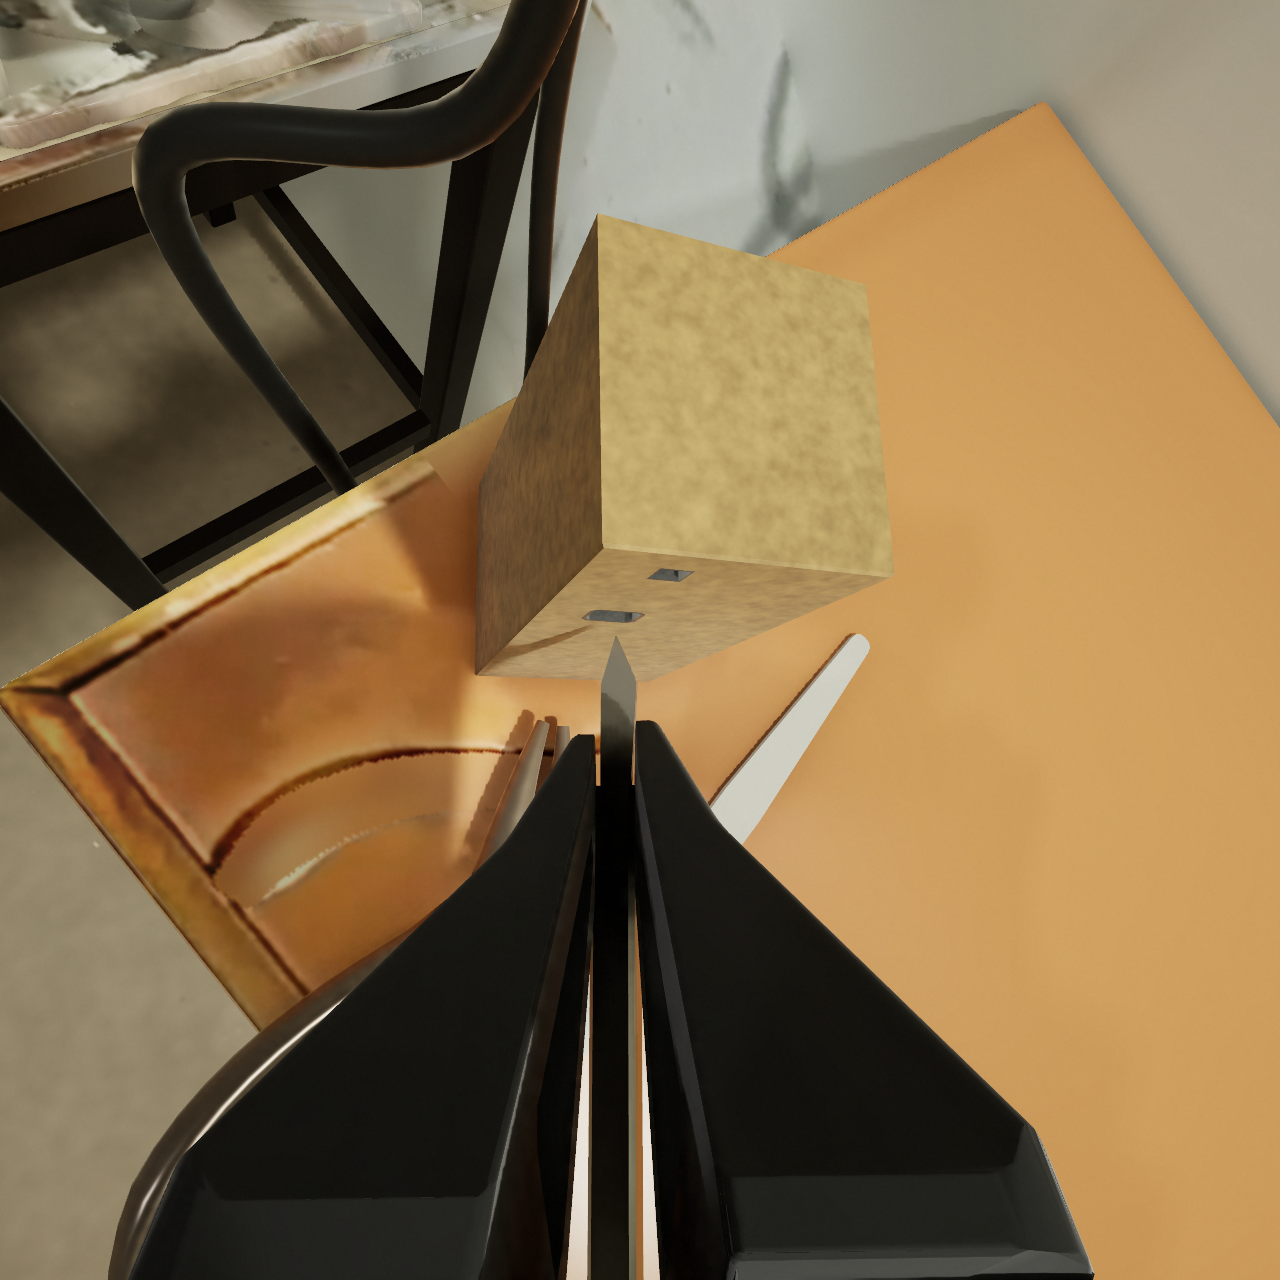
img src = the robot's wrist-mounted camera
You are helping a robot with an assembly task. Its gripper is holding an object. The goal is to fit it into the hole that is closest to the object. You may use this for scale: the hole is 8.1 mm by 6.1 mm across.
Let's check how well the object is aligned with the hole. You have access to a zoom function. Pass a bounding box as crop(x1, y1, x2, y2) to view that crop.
crop(440, 540, 750, 850)
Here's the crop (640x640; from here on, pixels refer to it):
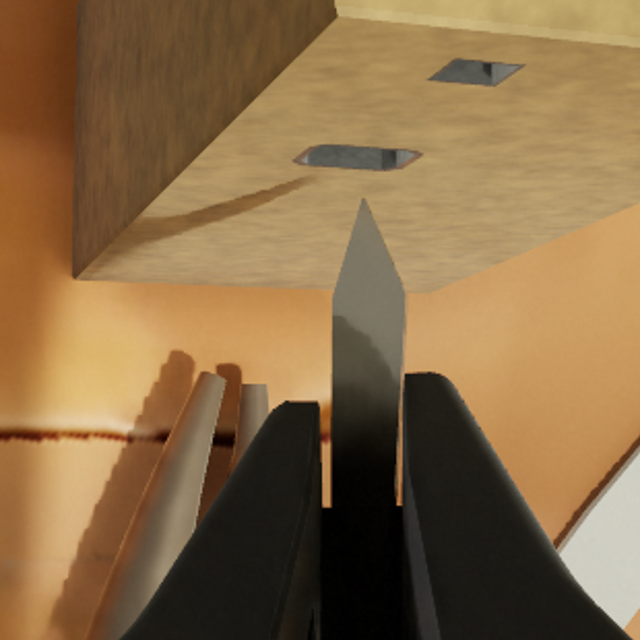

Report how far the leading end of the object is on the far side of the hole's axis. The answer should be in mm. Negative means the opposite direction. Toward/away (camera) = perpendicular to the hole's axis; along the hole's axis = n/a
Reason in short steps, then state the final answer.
Leading end at (365, 197), hole at (357, 158)
Gap along the axis ≈ 3.2 mm
Pushed straight in, it lands at (364, 158)
Its miss has a component of 0.2 px further from the camera
Scale that way ≈ 3.1 px/mm
Offset = 0.2 / 3.1 = 0.1 mm
So: 0.1

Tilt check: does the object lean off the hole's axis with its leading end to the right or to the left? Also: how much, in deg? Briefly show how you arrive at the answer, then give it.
Leading end at (365, 197)
30 mm back along its center line: (364, 589)
If it were straight, that would be at (372, 589)
The difference has a component of 8.1 px to the left
At about 13.41 px/mm, that's 8.1 / 13.41 = 0.6 mm
Its back end leans asin(0.6 / 30) = 1° that way, so its leading end points to the right
So: Right, 1 degree

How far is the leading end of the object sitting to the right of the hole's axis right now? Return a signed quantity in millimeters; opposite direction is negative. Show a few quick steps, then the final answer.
Leading end at (365, 197), hole at (357, 158)
Gap along the axis ≈ 3.2 mm
Pushed straight in, it lands at (364, 158)
Its miss has a component of 7.0 px to the right
Scale that way ≈ 12.64 px/mm
Offset = 7.0 / 12.64 = 0.6 mm
So: 0.6

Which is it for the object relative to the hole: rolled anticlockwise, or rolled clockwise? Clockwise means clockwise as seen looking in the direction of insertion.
Anticlockwise

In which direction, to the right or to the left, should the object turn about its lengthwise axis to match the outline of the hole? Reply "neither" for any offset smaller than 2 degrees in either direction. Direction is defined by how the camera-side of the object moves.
Right

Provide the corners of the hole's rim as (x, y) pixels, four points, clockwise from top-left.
(296, 163), (320, 145), (419, 152), (392, 170)

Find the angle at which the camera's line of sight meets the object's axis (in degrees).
77 degrees

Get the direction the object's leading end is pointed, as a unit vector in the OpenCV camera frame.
[0.00, -0.97, 0.22]
